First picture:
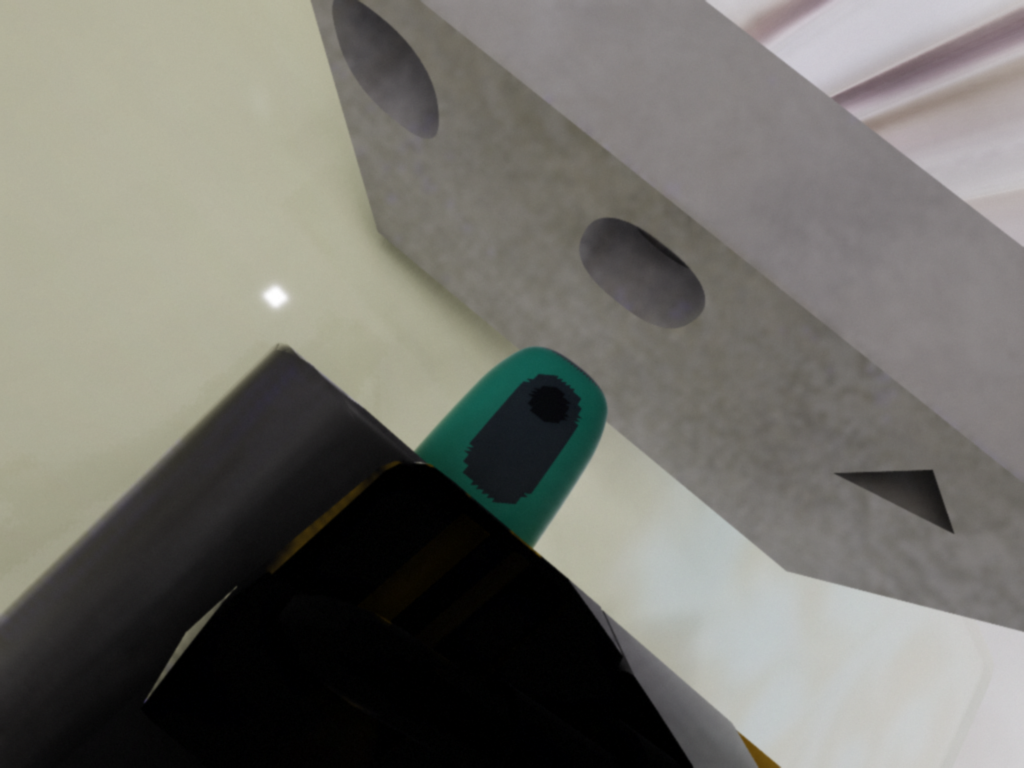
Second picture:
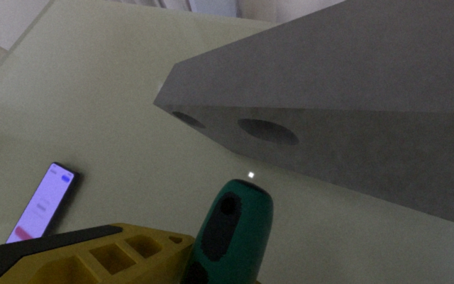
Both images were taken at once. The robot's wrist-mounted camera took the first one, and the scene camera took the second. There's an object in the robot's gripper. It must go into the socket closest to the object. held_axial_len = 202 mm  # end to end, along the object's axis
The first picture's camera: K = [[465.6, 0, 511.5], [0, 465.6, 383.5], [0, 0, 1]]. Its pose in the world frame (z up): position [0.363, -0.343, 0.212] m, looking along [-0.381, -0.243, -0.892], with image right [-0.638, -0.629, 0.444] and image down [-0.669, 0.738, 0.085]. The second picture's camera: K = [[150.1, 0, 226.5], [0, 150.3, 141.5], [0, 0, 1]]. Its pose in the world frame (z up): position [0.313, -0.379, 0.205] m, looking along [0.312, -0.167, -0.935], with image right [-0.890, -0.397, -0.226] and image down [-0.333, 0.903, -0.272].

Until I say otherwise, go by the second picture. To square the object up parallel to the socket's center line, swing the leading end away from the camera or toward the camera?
Toward
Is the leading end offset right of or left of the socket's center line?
Right
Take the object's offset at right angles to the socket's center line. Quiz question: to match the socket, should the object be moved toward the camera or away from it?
Toward it
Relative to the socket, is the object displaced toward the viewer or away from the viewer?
Away from the viewer
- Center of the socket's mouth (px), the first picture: [637, 277]
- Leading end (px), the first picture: [572, 370]
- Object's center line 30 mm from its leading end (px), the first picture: [485, 481]
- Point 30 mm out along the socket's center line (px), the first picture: [556, 374]
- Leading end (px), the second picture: [252, 183]
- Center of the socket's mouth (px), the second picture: [266, 132]
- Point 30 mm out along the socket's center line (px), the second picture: [244, 188]
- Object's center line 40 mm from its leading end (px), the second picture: [219, 270]
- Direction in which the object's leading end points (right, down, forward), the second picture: [0.40, -0.90, 0.20]
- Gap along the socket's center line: 26.2 mm
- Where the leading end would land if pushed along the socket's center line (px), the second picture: [271, 135]
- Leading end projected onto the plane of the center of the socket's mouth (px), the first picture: [640, 287]
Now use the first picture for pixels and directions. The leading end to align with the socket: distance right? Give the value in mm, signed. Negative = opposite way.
-2.0
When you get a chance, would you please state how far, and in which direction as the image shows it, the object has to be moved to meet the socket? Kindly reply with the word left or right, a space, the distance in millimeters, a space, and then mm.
left 2.0 mm
